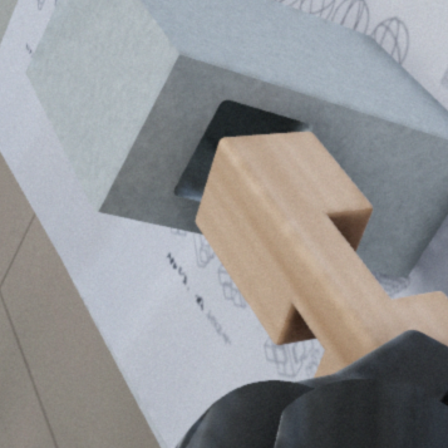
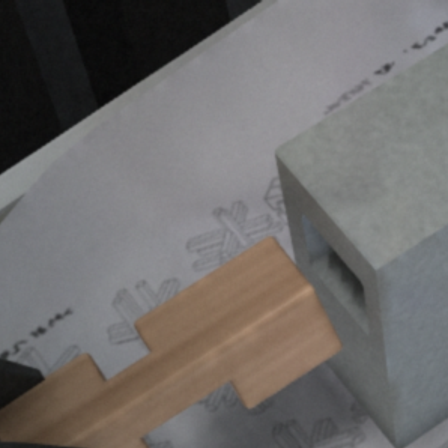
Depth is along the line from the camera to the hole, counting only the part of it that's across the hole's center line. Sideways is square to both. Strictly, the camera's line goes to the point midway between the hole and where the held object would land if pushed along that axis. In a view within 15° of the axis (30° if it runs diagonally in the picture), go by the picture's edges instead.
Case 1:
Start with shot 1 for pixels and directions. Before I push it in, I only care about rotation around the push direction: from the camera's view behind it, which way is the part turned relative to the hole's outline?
Counterclockwise
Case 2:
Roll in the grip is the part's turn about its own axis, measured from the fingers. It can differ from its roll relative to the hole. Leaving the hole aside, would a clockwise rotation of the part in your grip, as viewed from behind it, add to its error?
No
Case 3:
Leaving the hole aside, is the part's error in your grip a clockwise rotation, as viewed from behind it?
No
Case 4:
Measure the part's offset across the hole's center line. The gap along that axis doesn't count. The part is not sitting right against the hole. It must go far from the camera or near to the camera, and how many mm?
Far from the camera, by 1.7 mm.
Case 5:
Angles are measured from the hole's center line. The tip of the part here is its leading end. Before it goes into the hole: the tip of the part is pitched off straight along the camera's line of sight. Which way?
Toward the lens
